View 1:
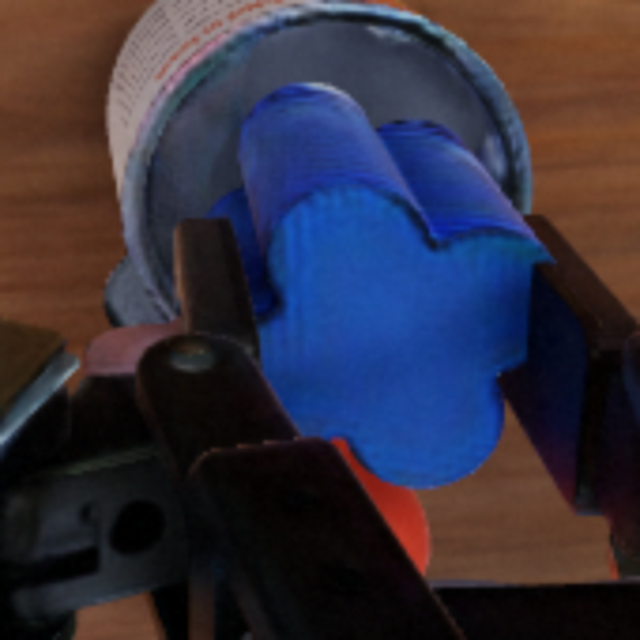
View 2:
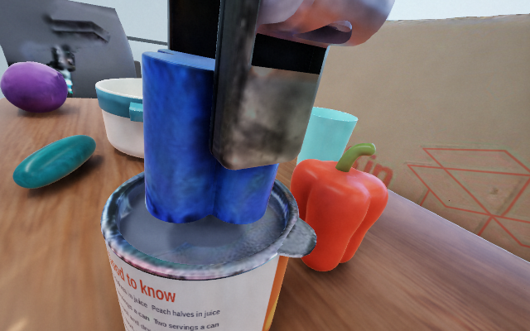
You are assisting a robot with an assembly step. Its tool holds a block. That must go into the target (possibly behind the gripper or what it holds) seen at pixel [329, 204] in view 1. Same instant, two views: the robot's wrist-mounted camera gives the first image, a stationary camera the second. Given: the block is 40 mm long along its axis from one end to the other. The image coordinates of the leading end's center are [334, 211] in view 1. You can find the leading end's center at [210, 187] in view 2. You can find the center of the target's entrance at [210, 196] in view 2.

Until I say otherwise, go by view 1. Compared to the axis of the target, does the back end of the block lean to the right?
No
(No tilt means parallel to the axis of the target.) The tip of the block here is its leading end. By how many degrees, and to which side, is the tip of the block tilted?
4° to the right
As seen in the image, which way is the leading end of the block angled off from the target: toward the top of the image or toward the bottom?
top
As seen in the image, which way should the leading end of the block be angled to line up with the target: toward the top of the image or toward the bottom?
bottom
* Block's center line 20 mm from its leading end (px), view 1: [358, 269]
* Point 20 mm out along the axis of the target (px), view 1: [361, 252]
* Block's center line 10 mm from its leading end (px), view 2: [213, 162]
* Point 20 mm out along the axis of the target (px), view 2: [212, 145]
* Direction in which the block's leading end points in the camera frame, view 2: [-0.22, 0.87, 0.44]
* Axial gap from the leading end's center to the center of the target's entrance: 4.1 mm
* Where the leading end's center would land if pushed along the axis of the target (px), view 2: [209, 197]
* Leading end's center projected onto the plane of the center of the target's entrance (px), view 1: [329, 202]
